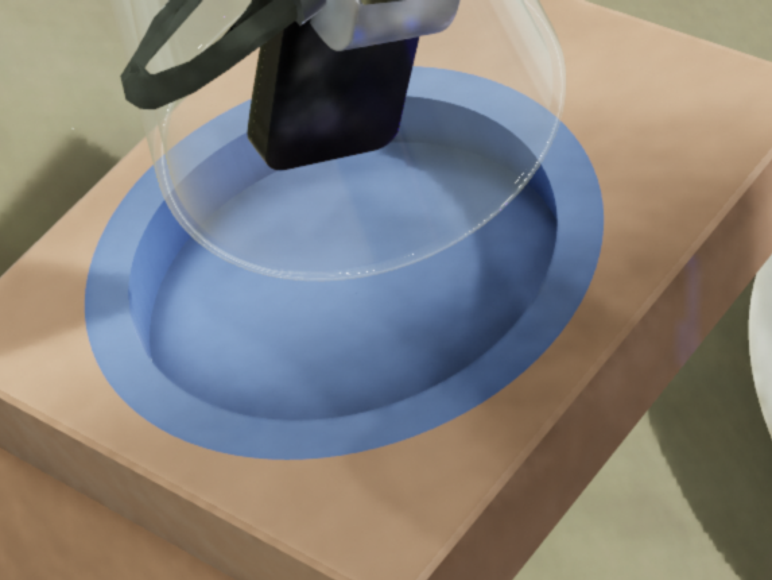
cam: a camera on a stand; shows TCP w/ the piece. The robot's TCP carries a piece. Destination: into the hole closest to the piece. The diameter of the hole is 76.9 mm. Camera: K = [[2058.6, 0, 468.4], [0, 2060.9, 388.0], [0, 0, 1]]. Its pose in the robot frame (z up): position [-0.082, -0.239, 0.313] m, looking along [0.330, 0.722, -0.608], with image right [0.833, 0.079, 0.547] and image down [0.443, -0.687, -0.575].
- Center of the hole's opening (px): (340, 247)
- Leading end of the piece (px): (358, 110)
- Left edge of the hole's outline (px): (130, 316)
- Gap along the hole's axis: 8.2 mm
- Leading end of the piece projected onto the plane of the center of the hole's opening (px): (368, 143)

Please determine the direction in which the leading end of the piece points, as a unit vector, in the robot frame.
[0.68, 0.23, -0.69]

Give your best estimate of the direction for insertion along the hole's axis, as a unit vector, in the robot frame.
[0.69, 0.13, -0.72]

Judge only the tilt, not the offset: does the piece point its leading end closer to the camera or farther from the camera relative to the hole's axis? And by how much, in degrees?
5.8° farther

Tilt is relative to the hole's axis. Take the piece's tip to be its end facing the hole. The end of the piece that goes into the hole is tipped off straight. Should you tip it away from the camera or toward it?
toward

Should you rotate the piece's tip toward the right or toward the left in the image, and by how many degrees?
Toward the left, 2.7°

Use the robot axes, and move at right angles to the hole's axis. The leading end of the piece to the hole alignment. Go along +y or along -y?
-y

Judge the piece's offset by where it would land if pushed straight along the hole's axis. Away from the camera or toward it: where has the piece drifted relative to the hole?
Away from it
